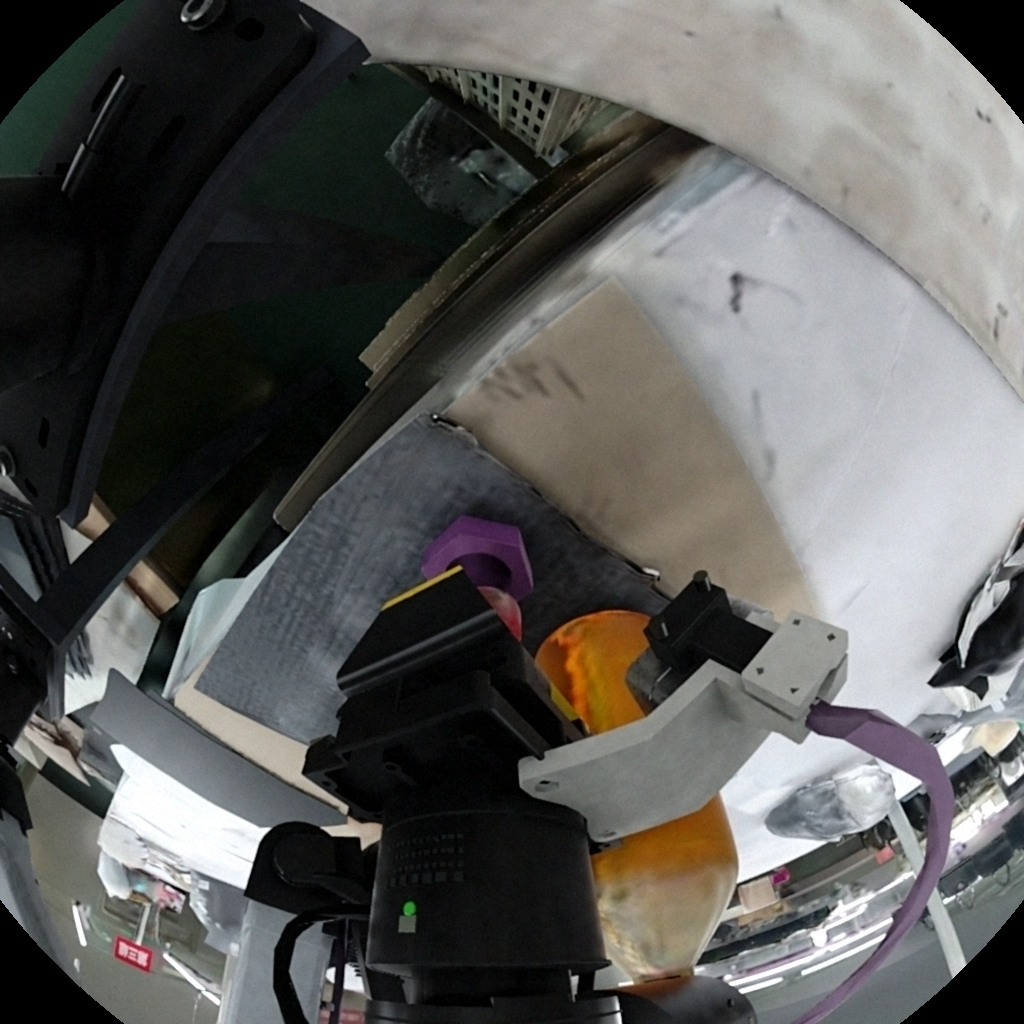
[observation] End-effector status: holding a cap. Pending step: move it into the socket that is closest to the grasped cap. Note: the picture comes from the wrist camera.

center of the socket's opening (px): (478, 580)
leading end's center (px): (484, 614)
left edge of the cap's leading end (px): (448, 612)
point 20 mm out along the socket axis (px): (476, 607)
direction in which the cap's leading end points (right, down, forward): [-0.03, -0.42, 0.91]
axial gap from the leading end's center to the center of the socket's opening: 25 mm
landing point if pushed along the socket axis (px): (485, 579)
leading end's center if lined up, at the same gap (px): (476, 614)
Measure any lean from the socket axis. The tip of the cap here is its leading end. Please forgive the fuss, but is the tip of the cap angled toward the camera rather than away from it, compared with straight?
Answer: No
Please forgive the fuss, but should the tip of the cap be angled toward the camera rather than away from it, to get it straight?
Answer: Yes
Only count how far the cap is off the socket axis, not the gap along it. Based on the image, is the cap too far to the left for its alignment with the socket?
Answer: No
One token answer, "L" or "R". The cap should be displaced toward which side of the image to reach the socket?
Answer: L
